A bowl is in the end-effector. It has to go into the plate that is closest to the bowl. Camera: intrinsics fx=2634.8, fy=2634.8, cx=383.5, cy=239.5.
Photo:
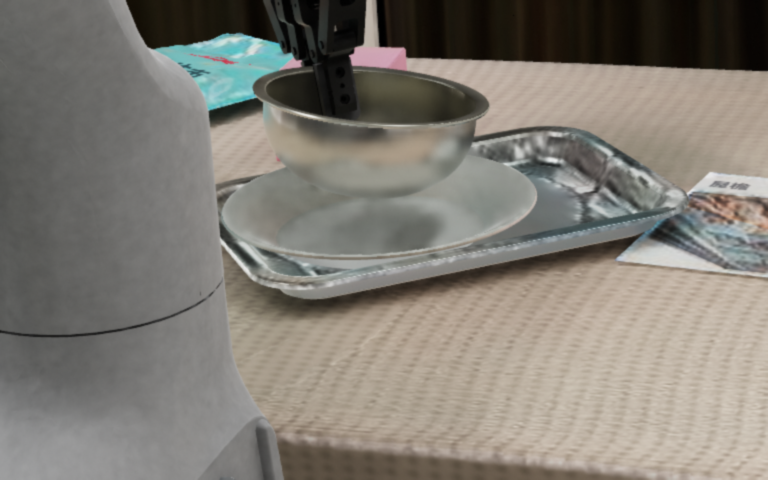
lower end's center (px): (364, 182)
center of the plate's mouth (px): (377, 200)
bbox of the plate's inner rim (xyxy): [230, 151, 528, 253]
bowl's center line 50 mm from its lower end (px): (370, 99)
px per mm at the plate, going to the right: 1.7
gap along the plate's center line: 0.0105 m
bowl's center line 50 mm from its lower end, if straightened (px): (357, 100)
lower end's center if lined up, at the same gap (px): (376, 183)
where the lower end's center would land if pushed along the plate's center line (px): (365, 199)
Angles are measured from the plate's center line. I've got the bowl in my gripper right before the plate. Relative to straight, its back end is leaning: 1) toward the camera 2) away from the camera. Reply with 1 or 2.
2
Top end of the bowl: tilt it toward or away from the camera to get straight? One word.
toward
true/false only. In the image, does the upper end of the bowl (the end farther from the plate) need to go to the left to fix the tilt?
true
